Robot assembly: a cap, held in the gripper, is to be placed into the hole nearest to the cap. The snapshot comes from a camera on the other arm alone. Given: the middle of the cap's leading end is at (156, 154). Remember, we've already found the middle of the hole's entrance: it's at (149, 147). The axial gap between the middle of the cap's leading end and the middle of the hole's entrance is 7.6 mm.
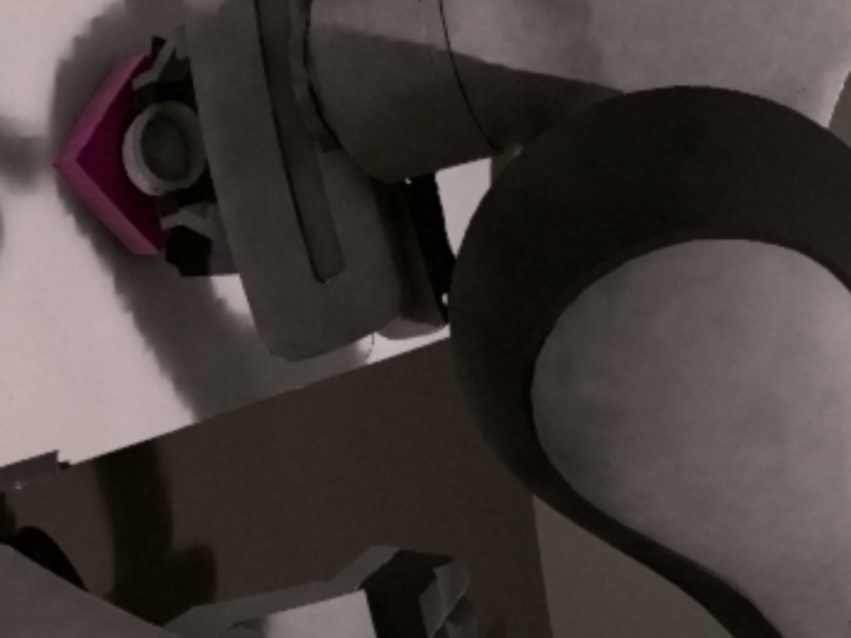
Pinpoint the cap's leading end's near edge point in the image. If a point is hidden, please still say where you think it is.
(123, 162)
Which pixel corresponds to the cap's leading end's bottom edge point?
(163, 195)
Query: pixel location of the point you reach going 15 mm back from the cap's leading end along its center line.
(168, 147)
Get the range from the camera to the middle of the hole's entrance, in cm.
32.7 cm
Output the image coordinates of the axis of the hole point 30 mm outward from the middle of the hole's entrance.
(188, 140)
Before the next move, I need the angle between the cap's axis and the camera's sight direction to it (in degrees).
25 degrees
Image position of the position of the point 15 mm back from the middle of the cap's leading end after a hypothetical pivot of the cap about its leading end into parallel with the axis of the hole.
(176, 151)
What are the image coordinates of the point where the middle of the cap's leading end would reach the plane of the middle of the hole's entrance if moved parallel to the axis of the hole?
(147, 156)
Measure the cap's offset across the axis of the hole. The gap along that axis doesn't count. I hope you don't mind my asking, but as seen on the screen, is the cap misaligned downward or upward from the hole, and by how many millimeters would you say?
Downward, 3.9 mm
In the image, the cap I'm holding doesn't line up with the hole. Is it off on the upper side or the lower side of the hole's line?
lower
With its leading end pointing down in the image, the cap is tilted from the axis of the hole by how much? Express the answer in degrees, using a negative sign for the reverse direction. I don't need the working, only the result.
9
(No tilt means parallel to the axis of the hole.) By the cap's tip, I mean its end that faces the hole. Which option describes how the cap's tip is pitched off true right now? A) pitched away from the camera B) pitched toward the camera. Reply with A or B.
A
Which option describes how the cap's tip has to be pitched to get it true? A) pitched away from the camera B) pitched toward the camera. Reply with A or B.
B
